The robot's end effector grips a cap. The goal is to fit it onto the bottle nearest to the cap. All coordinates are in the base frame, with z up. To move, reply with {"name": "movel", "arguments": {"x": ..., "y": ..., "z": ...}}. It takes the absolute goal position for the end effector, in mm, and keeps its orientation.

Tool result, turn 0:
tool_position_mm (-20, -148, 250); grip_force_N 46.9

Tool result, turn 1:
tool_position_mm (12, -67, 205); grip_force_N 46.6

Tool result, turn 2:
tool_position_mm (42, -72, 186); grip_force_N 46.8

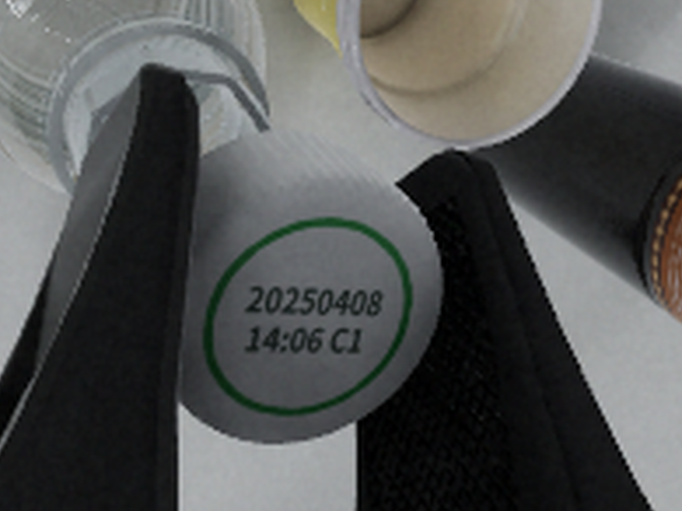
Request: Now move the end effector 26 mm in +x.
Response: {"name": "movel", "arguments": {"x": 68, "y": -72, "z": 186}}
